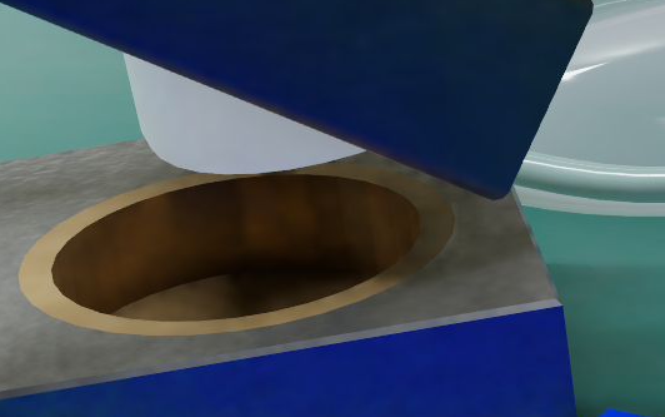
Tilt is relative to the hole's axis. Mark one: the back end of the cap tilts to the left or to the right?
left
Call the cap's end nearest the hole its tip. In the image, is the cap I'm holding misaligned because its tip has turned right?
Yes
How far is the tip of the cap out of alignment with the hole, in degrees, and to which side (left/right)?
6 degrees, right
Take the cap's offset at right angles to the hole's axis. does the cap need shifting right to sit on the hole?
no
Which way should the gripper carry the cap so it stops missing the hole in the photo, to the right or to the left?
It should carry it to the left.
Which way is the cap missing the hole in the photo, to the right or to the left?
It's missing it to the right.
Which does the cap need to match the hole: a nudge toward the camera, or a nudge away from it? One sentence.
It needs a nudge toward the camera.
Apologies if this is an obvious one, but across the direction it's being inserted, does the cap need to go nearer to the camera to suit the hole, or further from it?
nearer
